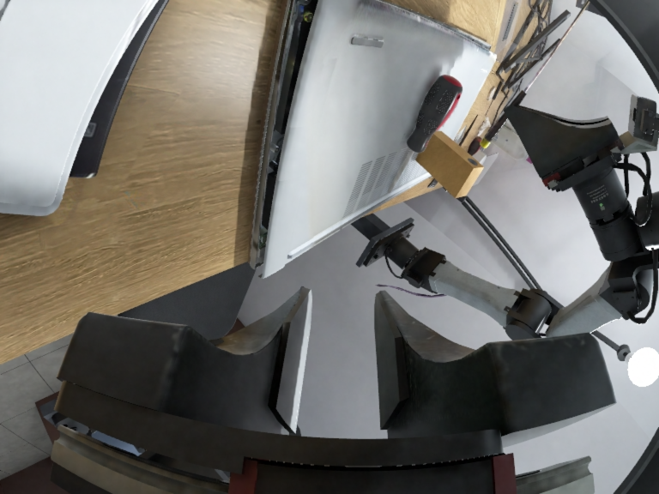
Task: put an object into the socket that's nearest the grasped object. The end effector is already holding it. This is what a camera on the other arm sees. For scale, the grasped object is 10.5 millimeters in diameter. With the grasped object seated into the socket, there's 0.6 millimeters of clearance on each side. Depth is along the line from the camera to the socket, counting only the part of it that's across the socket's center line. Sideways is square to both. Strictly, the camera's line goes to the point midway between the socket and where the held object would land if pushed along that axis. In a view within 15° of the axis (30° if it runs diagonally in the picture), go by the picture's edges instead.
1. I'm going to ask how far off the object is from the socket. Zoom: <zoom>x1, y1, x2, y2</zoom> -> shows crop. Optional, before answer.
<zoom>440, 110, 540, 210</zoom>
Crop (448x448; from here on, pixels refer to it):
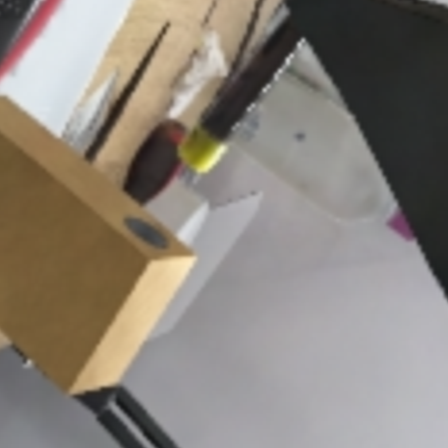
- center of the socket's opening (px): (146, 232)

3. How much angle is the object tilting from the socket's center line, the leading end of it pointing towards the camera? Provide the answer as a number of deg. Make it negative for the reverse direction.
-4.8

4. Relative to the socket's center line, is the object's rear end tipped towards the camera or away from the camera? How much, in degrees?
towards, 4.8°
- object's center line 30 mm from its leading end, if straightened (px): (243, 69)
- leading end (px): (191, 161)
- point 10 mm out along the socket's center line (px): (164, 203)
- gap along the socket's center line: 23.6 mm

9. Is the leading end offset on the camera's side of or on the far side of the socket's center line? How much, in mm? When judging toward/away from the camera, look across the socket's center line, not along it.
Unclear from this view: somewhere between 5.0 mm to the camera's side and 9.0 mm to the far side. I'd look again from closer, or from another side.
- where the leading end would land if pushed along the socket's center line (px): (150, 229)

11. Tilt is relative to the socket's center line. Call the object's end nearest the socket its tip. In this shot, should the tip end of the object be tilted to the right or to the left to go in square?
It should be tilted to the right.

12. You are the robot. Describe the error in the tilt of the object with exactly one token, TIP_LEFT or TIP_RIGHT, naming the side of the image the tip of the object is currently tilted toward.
TIP_LEFT
